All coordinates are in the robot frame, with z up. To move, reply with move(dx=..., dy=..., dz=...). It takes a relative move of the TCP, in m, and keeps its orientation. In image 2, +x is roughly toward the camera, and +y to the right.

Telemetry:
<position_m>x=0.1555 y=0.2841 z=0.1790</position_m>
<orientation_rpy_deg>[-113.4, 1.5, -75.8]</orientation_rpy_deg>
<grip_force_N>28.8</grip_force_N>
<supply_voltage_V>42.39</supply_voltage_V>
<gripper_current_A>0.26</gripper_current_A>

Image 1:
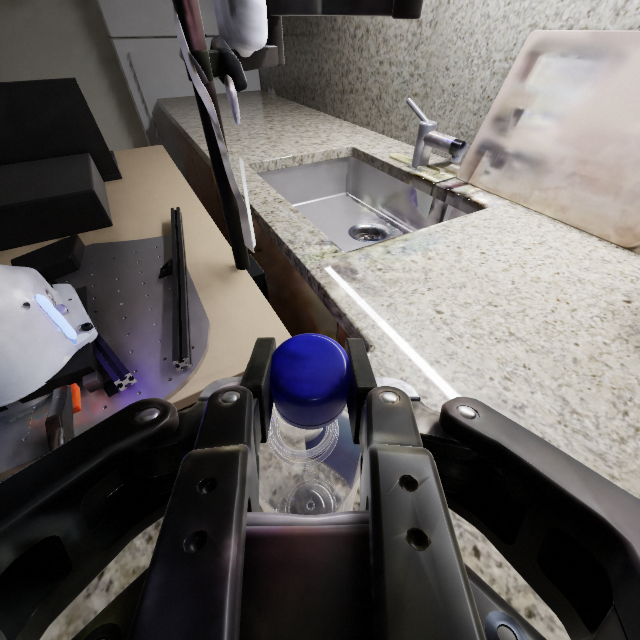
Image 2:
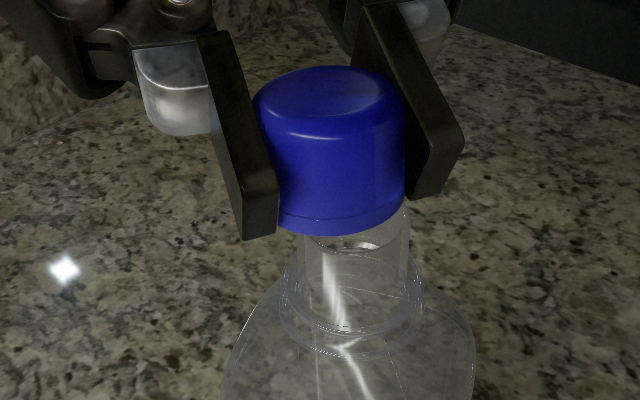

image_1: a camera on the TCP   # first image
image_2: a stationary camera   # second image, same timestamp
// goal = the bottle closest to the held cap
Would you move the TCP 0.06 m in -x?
move(dx=-0.0600, dy=0.0000, dz=0.0000)

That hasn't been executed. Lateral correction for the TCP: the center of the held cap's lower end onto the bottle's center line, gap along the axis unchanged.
move(dx=-0.0009, dy=0.0047, dz=0.0000)
